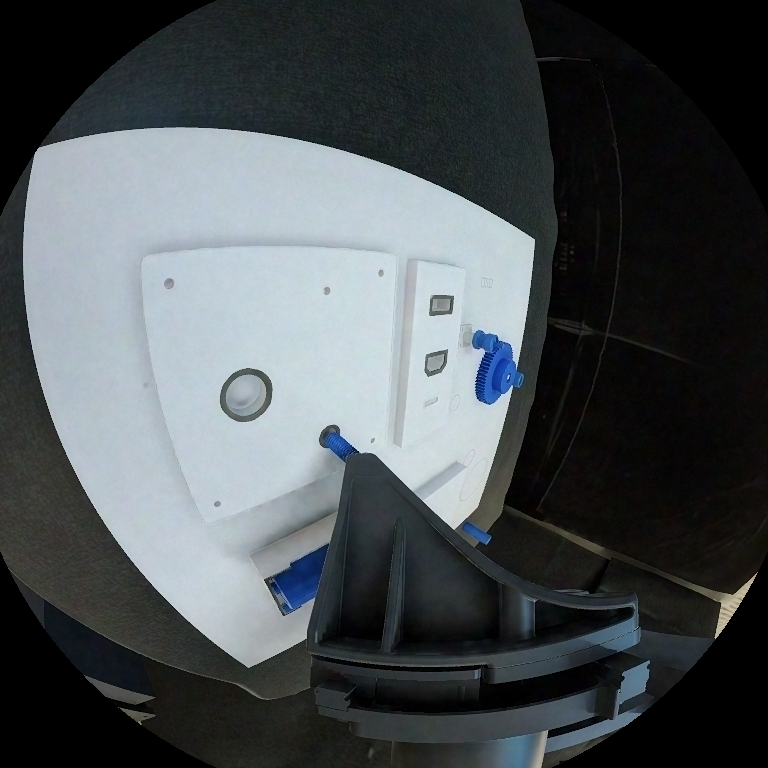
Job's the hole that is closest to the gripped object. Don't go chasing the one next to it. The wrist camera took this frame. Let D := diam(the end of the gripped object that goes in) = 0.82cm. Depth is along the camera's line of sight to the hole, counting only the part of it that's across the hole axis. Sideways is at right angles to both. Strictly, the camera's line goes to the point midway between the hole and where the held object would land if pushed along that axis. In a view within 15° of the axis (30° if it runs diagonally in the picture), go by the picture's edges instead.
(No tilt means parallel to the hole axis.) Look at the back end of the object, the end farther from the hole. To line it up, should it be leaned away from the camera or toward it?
Toward it
